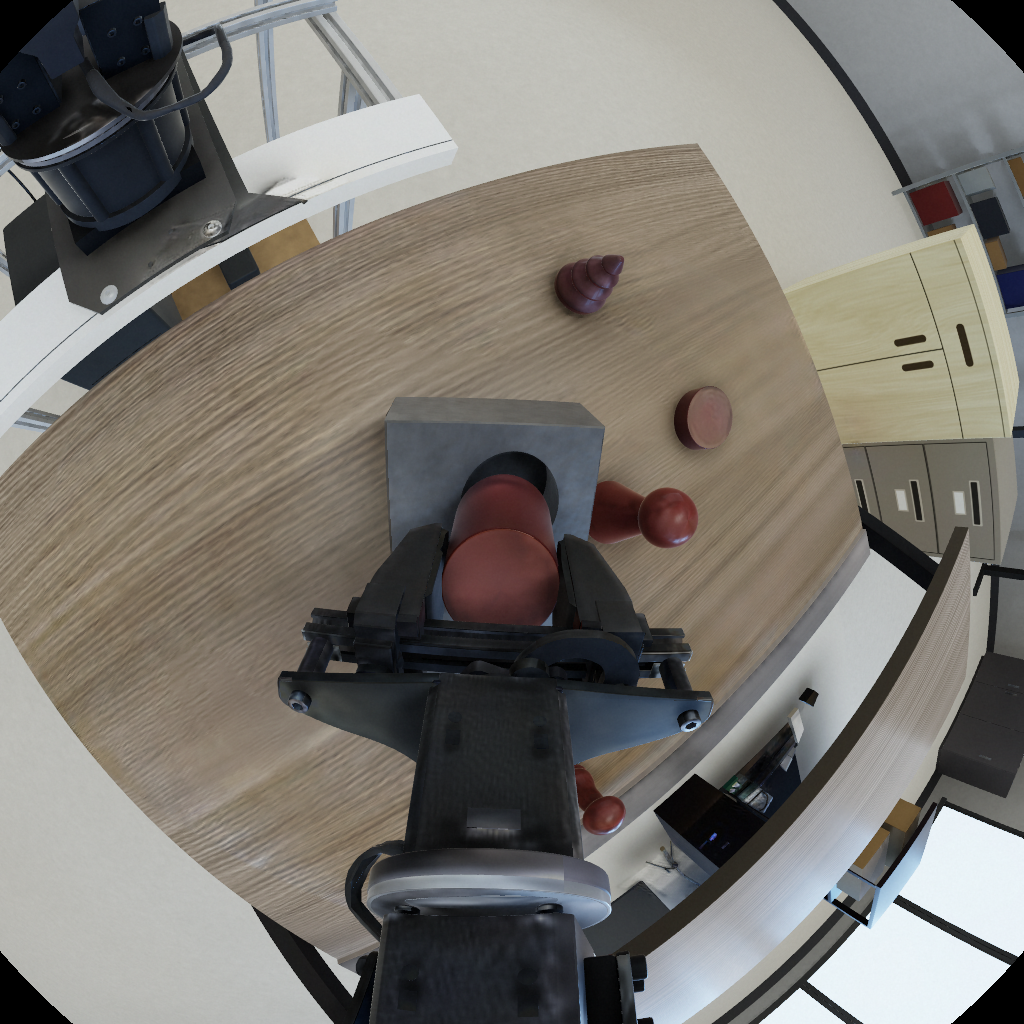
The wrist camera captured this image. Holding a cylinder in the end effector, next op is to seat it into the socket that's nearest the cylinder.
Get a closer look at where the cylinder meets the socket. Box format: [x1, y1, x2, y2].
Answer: [340, 380, 610, 650]
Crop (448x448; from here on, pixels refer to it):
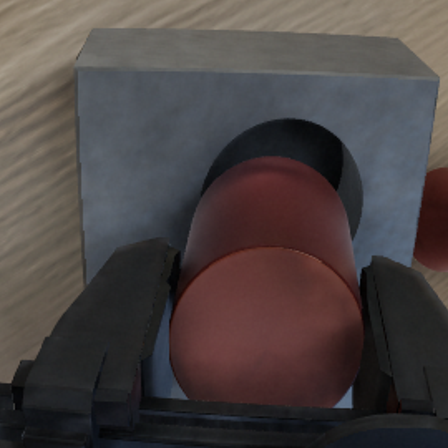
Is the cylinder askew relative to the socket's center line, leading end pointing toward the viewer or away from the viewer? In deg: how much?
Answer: 2 degrees away
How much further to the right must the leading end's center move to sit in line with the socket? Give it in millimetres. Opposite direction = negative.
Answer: 4
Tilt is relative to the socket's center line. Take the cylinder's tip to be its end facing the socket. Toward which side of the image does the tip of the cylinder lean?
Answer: Right
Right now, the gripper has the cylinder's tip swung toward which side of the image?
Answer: Right
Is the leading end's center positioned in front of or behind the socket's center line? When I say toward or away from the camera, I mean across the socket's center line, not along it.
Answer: behind
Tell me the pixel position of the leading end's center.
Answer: (269, 241)
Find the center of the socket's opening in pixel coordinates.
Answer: (281, 209)
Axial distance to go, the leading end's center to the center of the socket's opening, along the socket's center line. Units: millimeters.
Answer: 2 mm
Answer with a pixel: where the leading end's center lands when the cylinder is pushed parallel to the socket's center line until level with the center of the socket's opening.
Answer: (268, 237)
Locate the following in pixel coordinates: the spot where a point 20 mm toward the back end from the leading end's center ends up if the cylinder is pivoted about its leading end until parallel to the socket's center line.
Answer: (280, 289)
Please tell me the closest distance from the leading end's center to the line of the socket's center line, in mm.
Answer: 8
